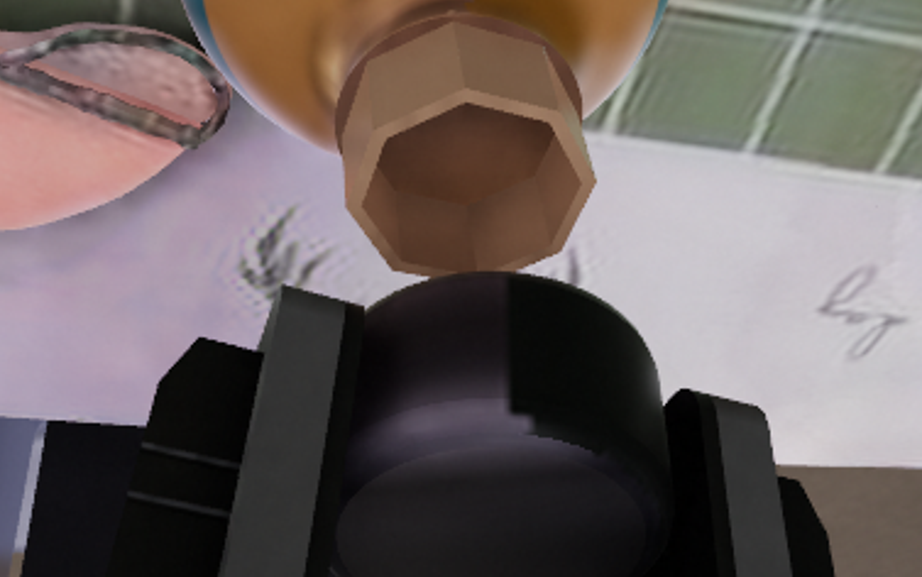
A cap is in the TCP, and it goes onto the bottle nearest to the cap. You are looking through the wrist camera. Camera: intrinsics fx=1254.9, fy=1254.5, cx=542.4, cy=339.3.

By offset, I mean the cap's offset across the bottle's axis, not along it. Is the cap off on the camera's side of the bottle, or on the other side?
the other side
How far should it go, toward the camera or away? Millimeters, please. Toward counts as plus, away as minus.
+5 mm
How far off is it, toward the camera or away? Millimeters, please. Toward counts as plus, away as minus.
-5 mm
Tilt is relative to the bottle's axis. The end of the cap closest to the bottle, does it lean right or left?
It leans right.
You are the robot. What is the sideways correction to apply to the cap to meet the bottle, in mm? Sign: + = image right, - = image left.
+1 mm
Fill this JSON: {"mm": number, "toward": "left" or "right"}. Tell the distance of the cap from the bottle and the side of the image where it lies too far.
{"mm": 1, "toward": "left"}
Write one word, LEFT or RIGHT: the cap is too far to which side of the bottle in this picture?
LEFT
